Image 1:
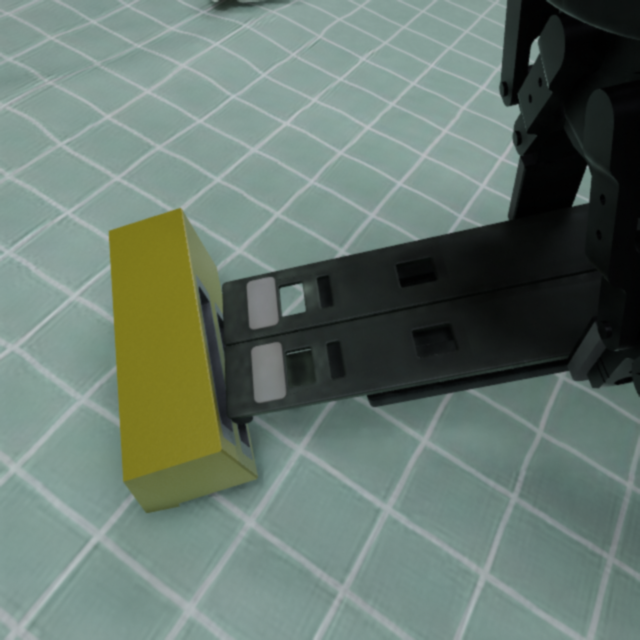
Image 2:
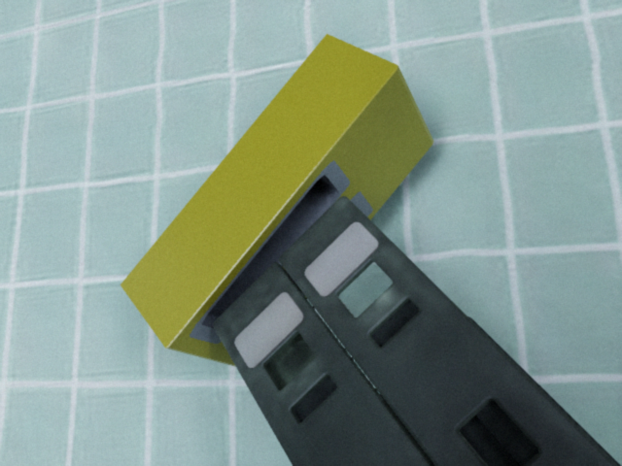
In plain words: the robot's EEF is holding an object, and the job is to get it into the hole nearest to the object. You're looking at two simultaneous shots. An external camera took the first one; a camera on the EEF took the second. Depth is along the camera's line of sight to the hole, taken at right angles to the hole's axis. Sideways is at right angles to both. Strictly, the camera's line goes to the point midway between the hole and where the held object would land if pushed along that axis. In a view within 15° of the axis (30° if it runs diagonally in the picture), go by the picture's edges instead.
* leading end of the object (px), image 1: (228, 350)
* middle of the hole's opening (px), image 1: (214, 355)
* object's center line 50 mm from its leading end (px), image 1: (350, 325)
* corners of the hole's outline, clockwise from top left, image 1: (197, 284), (209, 301), (233, 433), (221, 422)
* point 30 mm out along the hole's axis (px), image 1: (286, 332)
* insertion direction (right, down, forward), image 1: [-0.95, 0.30, 0.01]
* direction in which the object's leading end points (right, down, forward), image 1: [-0.97, 0.20, 0.10]
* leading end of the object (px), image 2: (283, 264)
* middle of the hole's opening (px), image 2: (272, 255)
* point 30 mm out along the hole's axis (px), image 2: (332, 310)
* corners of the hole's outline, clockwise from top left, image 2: (323, 173), (340, 192), (225, 332), (199, 323)
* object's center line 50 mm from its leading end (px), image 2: (376, 385)
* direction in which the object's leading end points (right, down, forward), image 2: [-0.53, -0.61, 0.60]
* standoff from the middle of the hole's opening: 5.6 mm
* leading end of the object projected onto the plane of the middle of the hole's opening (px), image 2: (273, 255)
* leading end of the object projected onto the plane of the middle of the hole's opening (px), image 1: (214, 354)
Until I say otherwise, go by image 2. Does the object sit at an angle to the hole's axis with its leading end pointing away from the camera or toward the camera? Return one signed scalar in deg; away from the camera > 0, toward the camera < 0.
+1
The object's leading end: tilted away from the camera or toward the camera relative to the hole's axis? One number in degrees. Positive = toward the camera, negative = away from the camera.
-1
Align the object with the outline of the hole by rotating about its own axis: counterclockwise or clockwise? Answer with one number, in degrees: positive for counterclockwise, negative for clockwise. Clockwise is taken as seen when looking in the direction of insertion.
-1
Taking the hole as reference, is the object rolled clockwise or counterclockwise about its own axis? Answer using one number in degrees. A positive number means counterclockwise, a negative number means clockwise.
+1
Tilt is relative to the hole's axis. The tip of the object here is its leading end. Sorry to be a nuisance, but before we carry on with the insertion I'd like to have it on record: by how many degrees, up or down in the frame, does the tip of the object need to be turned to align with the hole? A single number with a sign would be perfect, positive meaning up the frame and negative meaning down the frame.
-8°
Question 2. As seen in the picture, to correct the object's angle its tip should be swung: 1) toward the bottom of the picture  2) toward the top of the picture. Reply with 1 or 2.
1
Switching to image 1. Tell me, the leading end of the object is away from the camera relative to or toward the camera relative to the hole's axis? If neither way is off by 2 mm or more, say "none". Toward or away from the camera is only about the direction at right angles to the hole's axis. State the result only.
none
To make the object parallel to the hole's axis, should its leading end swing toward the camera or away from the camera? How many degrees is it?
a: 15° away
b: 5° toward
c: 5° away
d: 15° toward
b
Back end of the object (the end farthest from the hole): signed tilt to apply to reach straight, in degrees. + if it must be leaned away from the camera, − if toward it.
5°
